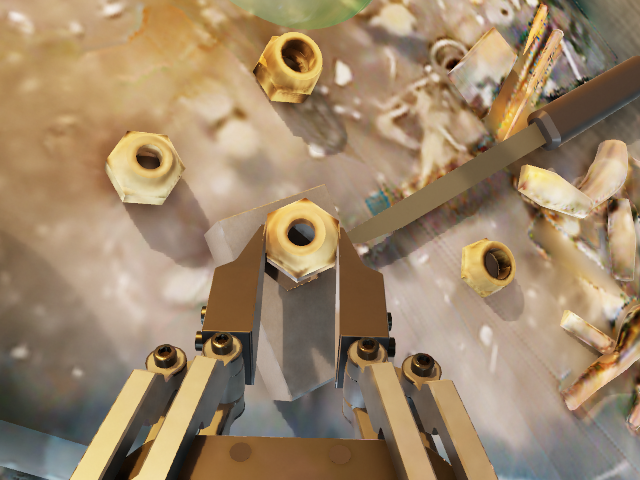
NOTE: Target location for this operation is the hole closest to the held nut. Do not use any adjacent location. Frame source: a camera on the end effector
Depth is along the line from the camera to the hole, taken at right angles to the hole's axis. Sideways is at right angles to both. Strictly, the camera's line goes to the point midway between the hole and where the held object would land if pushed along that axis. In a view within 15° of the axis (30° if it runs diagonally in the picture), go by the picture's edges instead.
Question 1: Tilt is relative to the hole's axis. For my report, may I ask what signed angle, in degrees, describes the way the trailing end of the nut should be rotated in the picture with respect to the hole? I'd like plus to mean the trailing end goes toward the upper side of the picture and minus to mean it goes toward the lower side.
-10°

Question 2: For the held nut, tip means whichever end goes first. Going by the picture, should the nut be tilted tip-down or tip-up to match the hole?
tip-up

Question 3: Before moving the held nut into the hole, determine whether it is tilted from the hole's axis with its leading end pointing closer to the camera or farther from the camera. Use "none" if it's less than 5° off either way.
Farther

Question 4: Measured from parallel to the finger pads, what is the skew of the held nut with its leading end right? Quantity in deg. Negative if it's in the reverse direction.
0

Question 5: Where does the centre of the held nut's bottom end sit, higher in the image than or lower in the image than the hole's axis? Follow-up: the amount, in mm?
0 mm
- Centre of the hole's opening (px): (291, 251)
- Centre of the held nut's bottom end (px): (301, 243)
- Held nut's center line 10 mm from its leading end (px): (301, 237)
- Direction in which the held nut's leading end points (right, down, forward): [-0.03, 0.21, 0.98]
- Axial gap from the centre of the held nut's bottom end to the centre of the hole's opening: 11 mm
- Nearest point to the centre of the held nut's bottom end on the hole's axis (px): (302, 244)
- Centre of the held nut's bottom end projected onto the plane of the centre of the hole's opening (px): (290, 249)
